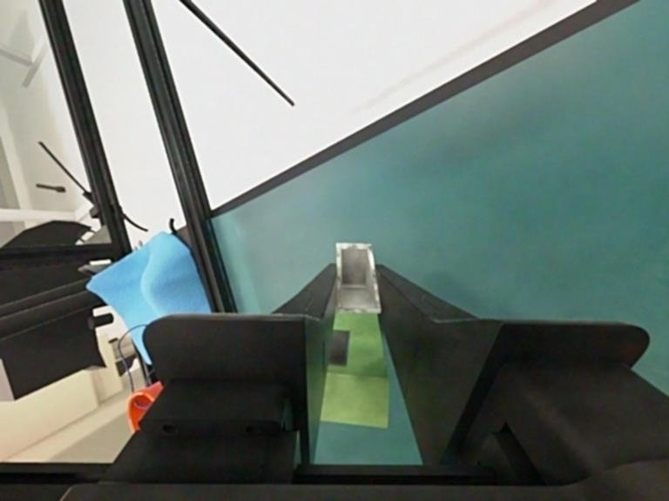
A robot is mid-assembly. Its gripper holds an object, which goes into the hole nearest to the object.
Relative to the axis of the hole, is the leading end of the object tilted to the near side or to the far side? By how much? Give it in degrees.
far side, 1 deg

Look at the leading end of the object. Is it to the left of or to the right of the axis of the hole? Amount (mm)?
right, 13.1 mm

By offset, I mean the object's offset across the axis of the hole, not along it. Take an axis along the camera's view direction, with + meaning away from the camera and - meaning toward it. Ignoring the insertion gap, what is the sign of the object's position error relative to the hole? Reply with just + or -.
-

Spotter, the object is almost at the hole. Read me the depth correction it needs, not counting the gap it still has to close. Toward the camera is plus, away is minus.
-6.9 mm

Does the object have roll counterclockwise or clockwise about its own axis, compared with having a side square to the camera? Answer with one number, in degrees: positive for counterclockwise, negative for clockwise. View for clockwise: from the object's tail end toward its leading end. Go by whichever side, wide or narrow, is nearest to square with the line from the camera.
+7

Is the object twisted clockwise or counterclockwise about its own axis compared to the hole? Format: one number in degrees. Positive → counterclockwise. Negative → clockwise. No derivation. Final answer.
+8

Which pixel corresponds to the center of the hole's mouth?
(329, 344)

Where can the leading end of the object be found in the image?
(355, 301)

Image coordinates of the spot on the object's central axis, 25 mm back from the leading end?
(356, 251)

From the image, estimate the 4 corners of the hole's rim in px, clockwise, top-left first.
(317, 329), (348, 331), (344, 364), (304, 361)

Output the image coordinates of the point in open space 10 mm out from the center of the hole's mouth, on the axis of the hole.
(329, 327)

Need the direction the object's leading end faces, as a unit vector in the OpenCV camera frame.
[-0.01, 0.99, 0.13]

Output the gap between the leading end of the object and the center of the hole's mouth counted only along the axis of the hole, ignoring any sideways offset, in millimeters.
27.3 mm

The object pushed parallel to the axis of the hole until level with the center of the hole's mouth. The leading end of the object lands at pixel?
(354, 352)

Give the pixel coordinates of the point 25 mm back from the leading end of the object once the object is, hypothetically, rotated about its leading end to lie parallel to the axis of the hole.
(356, 251)

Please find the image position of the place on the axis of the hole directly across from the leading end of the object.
(329, 296)

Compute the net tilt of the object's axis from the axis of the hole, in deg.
1 deg
